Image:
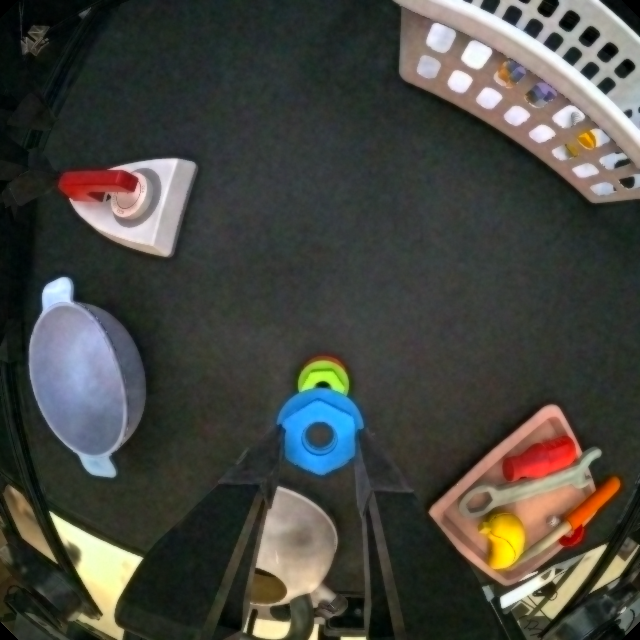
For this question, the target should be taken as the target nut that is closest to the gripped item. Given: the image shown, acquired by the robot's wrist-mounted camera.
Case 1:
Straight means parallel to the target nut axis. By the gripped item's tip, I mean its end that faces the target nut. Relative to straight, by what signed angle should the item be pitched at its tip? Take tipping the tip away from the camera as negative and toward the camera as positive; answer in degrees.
+11°
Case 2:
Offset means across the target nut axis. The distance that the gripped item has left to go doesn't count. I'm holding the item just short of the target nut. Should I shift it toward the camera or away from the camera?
I should shift it away from the camera.
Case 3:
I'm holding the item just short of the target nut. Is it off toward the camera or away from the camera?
It's off toward the camera.
